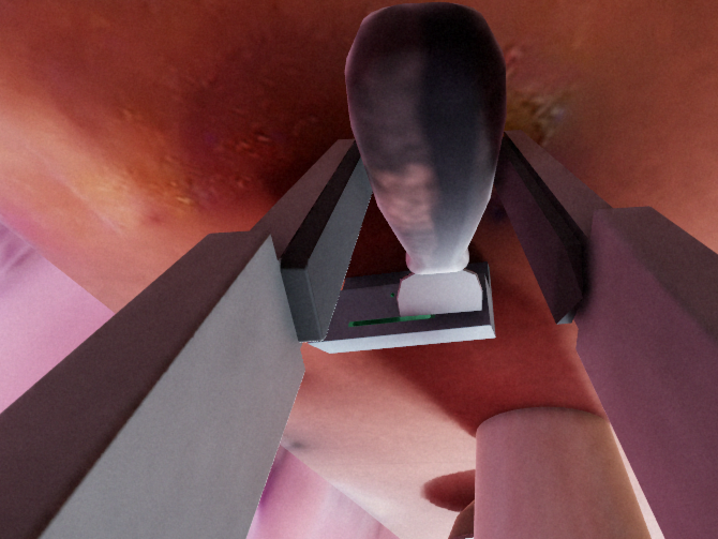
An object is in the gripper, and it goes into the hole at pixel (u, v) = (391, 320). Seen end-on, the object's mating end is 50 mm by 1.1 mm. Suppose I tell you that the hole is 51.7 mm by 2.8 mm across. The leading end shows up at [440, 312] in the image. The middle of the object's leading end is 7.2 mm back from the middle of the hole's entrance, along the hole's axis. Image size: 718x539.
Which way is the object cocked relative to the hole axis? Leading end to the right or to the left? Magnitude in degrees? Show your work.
Leading end at [440, 312]
50 mm back along its center line: [439, 289]
If it were straight, that would be at [419, 282]
The difference has a component of 20.1 px to the right
At about 1.98 px/mm, that's 20.1 / 1.98 = 10.2 mm
Its rear end leans asin(10.2 / 50) = 12° that way, so its leading end points to the left
=> 12° left
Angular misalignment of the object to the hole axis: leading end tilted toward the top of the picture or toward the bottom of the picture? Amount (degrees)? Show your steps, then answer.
Leading end at [440, 312]
50 mm back along its center line: [439, 289]
If it were straight, that would be at [419, 282]
The difference has a component of 6.8 px toward the bottom of the picture
At about 2.04 px/mm, that's 6.8 / 2.04 = 3.3 mm
Its rear end leans asin(3.3 / 50) = 4° that way, so its leading end points toward the top of the picture
=> 4° up
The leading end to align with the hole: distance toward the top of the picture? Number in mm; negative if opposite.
-0.3
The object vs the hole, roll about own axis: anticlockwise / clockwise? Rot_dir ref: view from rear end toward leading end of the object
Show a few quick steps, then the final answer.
Across its leading end, its midline runs from [399, 316] to [482, 309]
Matched to the hole, that would run from [399, 314] to [482, 310]
So it's rolled about 2° anticlockwise
=> anticlockwise
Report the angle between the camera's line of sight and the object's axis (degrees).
12
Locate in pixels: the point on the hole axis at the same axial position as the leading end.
[387, 316]
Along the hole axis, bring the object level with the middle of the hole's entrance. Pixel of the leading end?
[443, 316]
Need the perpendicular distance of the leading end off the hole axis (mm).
34.0
